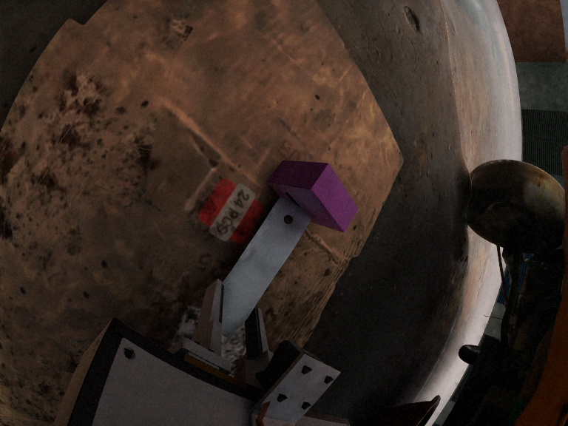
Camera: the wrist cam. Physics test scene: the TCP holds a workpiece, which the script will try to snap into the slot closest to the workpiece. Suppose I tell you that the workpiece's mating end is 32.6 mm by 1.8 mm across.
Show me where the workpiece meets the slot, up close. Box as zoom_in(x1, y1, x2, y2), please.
zoom_in(200, 170, 360, 330)
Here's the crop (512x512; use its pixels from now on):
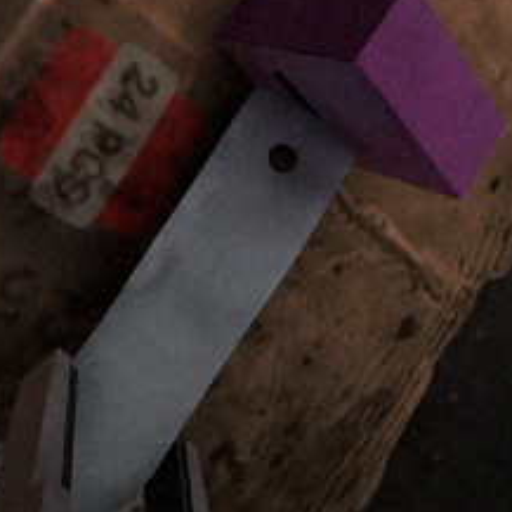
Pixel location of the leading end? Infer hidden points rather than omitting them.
(313, 114)
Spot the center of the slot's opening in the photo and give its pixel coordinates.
(312, 113)
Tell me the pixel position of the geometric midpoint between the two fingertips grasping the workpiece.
(111, 418)
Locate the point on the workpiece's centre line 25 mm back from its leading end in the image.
(263, 190)
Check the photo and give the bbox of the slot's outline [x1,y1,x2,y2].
[270, 70, 352, 153]
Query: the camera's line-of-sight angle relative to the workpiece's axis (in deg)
67.5
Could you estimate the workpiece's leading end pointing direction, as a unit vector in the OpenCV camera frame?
[0.53, -0.78, 0.33]
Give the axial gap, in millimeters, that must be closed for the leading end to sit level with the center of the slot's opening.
1 mm
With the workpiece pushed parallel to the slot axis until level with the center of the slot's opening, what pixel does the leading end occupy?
(315, 111)
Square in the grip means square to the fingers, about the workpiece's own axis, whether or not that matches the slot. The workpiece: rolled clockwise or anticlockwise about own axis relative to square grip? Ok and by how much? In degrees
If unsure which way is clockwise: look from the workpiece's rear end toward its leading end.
19.0 degrees anticlockwise
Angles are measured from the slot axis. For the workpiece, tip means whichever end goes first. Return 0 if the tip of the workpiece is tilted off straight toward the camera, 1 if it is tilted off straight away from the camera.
1
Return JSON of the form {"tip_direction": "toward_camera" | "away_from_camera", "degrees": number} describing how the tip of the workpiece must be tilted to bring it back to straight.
{"tip_direction": "toward_camera", "degrees": 5.3}
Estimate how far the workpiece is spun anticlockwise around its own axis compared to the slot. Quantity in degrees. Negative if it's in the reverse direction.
33.2
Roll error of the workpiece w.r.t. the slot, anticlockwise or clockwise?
anticlockwise
